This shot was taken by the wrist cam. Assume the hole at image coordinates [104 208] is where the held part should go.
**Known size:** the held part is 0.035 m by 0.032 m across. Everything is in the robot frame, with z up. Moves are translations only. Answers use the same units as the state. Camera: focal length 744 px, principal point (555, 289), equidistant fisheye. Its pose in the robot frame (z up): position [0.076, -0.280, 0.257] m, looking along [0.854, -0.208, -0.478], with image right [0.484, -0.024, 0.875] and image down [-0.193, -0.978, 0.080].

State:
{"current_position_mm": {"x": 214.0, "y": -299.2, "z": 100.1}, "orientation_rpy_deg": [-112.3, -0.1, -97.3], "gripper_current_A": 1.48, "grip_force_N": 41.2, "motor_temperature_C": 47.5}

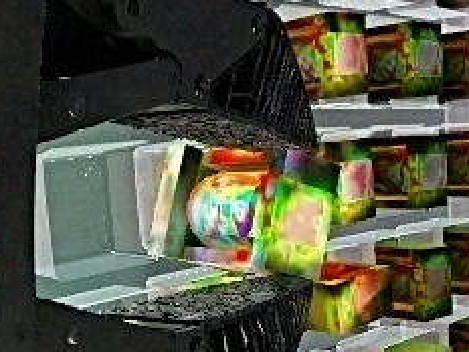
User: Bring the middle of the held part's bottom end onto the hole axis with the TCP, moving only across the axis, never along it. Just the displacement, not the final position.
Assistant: {"x": -21.8, "y": 3.7, "z": 0.0}
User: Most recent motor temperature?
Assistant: 47.5 C
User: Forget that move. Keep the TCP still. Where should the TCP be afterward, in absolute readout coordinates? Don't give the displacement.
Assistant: {"x": 214.0, "y": -299.2, "z": 100.1}
